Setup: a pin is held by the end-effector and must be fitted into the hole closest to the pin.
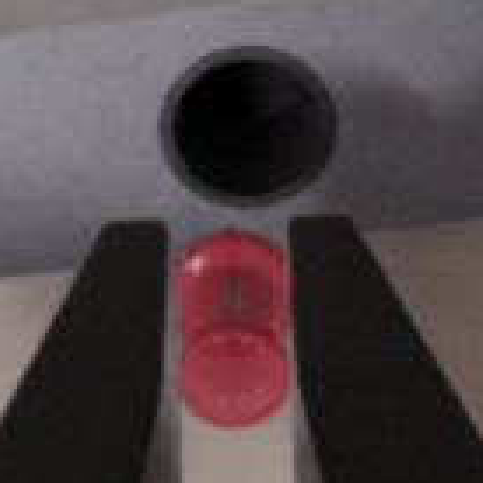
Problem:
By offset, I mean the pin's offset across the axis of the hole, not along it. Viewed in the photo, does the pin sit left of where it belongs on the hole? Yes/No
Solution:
Yes
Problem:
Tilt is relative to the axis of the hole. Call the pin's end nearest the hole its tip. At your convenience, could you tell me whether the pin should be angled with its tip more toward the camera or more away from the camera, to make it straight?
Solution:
Toward
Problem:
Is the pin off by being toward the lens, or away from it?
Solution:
Away from the lens, 0.7 mm.
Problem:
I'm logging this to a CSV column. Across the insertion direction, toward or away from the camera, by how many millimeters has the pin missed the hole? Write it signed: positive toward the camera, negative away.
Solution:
-0.7
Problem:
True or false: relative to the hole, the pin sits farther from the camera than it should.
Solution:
True
